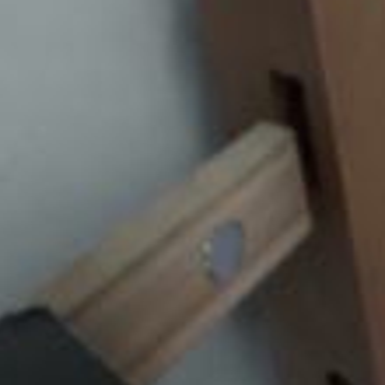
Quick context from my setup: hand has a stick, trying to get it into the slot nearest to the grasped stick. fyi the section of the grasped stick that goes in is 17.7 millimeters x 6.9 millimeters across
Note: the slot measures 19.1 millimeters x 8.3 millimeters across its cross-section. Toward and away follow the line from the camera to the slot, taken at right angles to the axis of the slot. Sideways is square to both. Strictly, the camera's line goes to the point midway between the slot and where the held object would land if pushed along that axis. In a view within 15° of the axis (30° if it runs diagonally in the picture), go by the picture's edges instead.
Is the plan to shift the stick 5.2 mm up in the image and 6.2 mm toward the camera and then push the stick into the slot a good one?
Not yet. Swing the stick's tail end 6° up in the image and 9° away from the camera, pivoting on its leading end. Then make that move, and push it straight in.
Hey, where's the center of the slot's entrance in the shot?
(294, 130)
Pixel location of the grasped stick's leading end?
(287, 175)
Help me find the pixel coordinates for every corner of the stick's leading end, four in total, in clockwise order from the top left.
(261, 120), (294, 129), (314, 230), (280, 218)
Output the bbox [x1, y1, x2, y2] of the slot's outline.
[267, 67, 322, 193]
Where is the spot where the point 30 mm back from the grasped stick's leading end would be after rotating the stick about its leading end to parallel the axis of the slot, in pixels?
(119, 284)
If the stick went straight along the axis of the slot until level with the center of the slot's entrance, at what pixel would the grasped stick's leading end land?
(294, 170)
